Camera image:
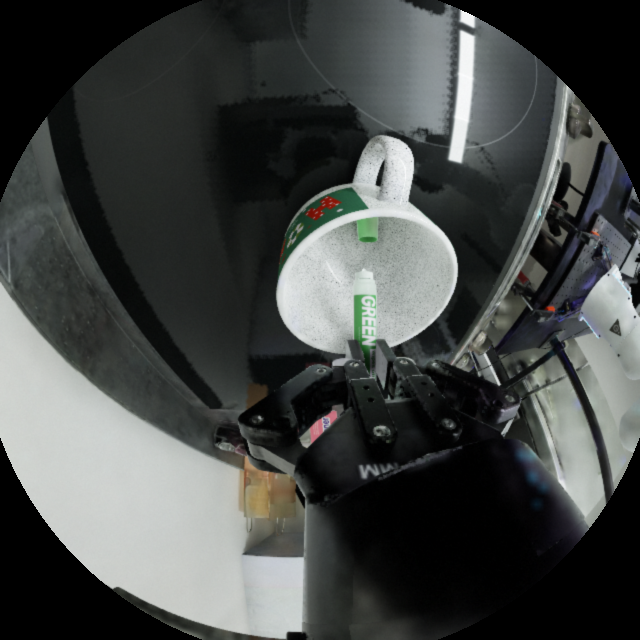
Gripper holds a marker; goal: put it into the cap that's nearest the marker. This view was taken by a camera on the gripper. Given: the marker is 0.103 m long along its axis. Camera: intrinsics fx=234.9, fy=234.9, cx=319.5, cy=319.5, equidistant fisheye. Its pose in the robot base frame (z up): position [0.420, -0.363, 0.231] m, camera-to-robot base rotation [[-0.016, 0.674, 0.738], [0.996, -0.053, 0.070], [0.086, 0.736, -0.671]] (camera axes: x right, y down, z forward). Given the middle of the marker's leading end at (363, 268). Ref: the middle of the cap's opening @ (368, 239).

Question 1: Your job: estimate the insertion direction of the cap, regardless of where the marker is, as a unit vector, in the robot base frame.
[-0.68, 0.07, -0.73]

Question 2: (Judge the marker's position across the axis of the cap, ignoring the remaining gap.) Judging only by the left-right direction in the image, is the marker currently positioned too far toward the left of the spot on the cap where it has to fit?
Yes

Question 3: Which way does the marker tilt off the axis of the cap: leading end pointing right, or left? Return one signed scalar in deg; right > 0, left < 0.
-1.4

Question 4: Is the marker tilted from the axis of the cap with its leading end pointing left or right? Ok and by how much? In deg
Left, 1.4°

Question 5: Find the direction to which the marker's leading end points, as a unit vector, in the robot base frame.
[-0.66, 0.05, -0.75]

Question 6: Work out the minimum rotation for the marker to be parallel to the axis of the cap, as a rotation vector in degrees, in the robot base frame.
[1, 2, -1]

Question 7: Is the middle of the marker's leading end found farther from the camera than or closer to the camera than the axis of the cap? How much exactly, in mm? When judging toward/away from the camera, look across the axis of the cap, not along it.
Hard to tell from this view: somewhere between 11.0 mm closer and 0.0 mm. I'd look again from closer, or from another side.

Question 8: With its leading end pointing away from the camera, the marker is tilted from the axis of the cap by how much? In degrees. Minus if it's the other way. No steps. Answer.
1.5

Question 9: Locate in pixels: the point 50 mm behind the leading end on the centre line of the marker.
(364, 334)

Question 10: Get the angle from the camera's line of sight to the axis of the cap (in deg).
70.9°

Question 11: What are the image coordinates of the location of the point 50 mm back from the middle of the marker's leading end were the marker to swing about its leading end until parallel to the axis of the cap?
(363, 334)

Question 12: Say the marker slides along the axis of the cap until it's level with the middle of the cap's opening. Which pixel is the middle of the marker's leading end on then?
(363, 237)
